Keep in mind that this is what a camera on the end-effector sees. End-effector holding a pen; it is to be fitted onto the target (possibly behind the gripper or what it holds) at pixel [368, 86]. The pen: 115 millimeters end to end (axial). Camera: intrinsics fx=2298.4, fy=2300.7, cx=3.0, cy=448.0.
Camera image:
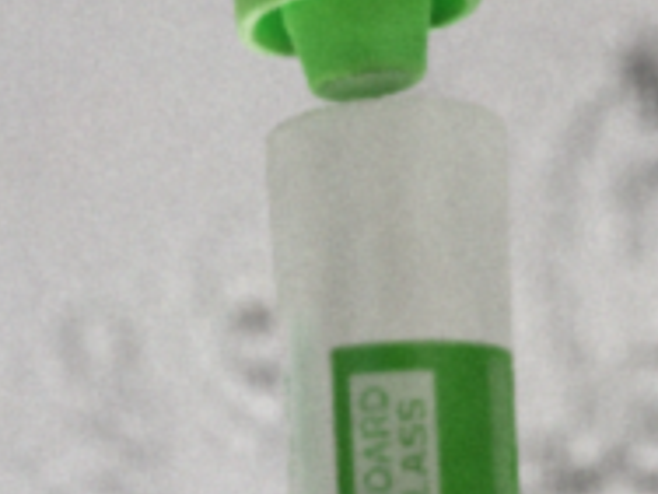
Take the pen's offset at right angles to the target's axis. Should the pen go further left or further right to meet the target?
left
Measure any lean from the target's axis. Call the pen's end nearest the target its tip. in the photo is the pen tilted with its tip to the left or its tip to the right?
right
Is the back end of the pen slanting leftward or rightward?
It slants leftward.
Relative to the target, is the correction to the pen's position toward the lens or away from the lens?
Toward the lens
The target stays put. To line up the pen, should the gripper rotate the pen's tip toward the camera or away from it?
Rotate the tip 1.9° toward the camera.
